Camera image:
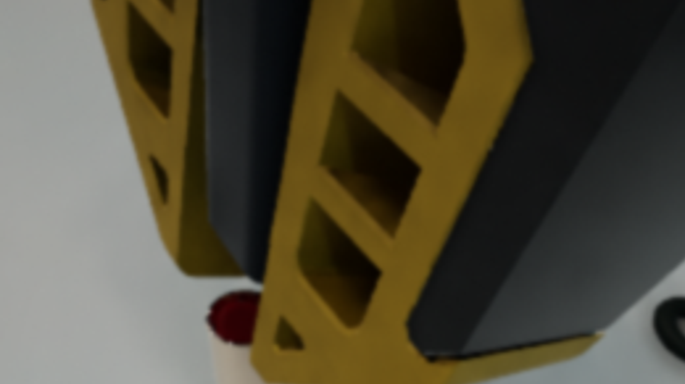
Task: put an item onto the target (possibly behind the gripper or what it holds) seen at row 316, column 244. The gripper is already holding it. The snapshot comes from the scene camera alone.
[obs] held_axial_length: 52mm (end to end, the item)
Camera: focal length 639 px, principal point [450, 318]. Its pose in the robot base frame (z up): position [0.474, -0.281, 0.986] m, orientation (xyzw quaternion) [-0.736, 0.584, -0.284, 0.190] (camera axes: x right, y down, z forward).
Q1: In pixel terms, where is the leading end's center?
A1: [283, 232]
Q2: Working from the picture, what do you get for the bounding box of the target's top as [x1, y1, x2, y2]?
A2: [205, 289, 281, 346]
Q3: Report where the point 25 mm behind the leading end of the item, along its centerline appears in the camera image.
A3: [302, 45]
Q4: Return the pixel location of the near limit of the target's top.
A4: [244, 346]
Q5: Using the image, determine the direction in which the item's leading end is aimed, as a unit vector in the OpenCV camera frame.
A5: [-0.26, 0.62, 0.74]
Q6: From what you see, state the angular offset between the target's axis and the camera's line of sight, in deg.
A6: 38 degrees
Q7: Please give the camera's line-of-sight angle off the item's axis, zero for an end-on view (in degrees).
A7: 46 degrees
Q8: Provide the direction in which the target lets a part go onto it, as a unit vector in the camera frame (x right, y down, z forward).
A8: [-0.20, 0.61, 0.77]
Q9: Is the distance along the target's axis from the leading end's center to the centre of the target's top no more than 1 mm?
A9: no
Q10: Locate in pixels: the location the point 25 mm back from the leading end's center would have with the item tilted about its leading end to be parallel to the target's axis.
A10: [282, 44]
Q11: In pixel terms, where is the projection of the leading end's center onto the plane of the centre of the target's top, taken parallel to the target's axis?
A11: [283, 277]
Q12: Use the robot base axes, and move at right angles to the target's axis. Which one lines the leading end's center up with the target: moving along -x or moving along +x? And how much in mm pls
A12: -x, 7.9 mm
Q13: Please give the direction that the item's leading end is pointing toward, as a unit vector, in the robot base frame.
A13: [-0.04, 0.06, -1.00]
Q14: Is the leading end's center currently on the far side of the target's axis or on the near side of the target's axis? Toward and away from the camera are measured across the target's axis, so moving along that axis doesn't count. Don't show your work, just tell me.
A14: far side
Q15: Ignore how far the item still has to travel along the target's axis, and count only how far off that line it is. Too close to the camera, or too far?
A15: Too far.
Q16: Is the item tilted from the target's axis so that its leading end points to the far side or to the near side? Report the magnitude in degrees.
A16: near side, 1 degree
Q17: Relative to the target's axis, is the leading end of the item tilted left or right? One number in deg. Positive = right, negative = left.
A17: -4
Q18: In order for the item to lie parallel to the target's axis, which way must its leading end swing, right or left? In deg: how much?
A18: right, 4 degrees
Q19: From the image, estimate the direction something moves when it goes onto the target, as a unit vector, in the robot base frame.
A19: [0.00, 0.00, -1.00]
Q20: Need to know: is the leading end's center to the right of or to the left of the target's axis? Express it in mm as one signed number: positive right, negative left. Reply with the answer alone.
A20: 5.2
